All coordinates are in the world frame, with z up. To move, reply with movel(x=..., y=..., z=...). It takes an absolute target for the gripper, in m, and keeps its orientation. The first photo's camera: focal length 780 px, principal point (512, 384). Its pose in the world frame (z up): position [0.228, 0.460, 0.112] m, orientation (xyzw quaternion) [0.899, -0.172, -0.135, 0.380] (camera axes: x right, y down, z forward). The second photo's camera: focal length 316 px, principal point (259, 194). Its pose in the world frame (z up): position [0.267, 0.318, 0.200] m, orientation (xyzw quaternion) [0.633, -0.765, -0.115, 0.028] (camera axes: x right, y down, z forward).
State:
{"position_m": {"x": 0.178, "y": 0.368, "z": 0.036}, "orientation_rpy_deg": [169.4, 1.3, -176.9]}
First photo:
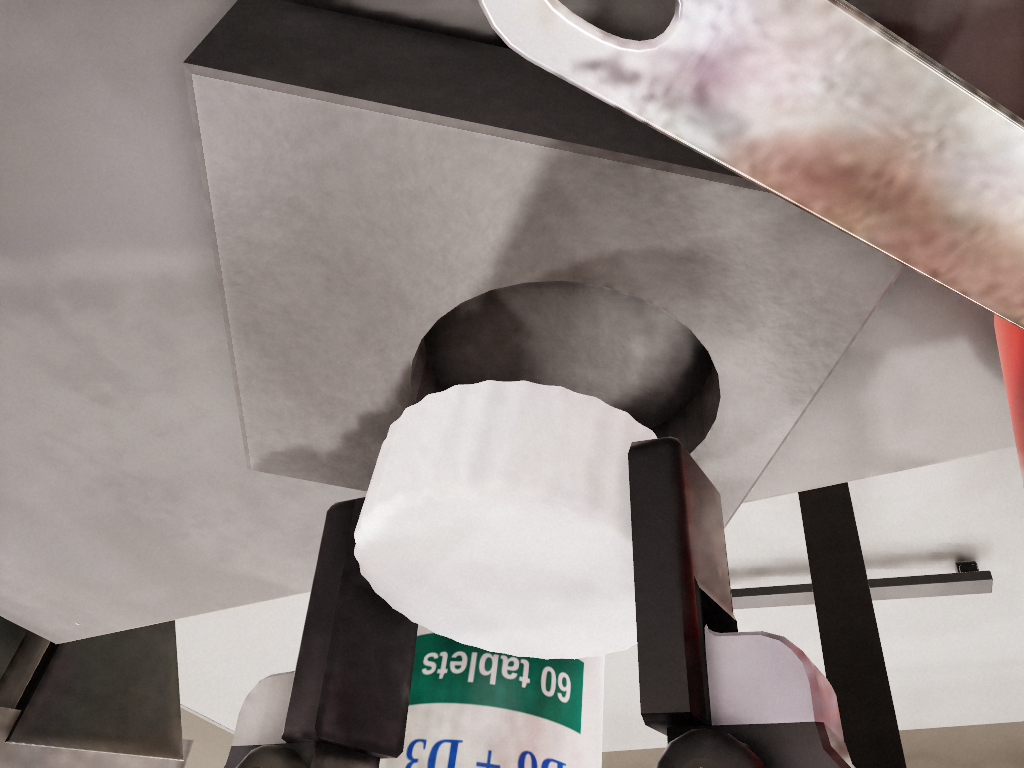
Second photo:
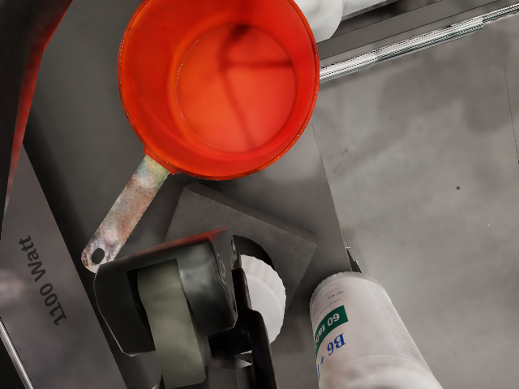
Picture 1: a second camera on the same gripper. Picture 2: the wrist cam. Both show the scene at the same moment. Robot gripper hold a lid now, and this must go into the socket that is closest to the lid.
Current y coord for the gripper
0.368

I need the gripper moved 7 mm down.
movel(x=0.178, y=0.368, z=0.029)

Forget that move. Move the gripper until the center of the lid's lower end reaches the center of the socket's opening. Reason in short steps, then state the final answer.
Now at {"x": 0.178, "y": 0.368, "z": 0.036}
Move by {"x": 0.007, "y": 0.006, "z": -0.012}
x: 0.178 + 0.007 = 0.185
y: 0.368 + 0.006 = 0.374
z: 0.036 - 0.012 = 0.024
=> movel(x=0.185, y=0.374, z=0.024)
